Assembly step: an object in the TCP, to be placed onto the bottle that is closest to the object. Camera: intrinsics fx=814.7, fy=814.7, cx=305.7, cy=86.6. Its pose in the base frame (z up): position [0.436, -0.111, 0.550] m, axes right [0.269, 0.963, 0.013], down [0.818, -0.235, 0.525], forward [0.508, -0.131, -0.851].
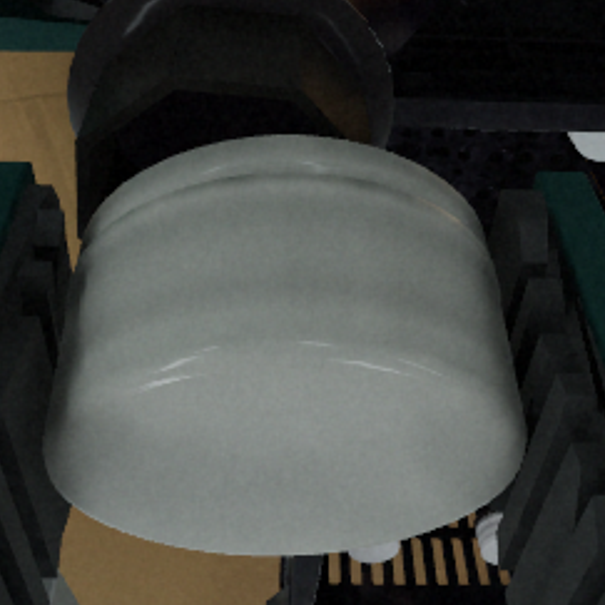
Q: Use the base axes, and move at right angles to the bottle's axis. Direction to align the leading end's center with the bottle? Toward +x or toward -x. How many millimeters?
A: -x, 1.9 mm

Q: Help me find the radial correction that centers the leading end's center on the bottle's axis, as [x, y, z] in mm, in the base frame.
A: [-1.9, -5.9, 0.0]

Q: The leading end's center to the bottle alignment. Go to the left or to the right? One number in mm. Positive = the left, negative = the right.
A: 6.2

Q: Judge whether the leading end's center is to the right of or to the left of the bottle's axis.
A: right

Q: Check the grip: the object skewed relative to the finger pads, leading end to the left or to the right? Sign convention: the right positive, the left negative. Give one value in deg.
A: -0.7

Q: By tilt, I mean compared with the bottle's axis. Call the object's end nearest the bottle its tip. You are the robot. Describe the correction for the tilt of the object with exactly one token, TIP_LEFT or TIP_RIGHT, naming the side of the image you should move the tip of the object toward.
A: TIP_RIGHT

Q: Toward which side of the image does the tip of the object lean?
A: Left

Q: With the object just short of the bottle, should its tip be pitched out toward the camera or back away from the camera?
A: Back away from the camera

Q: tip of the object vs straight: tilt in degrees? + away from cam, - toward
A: -10.9°
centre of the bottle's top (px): (224, 205)
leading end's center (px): (284, 270)
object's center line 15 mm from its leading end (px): (286, 430)
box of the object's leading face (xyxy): [80, 131, 485, 369]
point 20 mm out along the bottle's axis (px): (206, 366)
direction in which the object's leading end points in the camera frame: [-0.03, -0.68, 0.73]
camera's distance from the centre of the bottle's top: 8.4 cm
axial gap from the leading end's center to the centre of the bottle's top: 8.9 mm
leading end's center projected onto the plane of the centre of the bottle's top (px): (285, 207)
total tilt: 11.1°
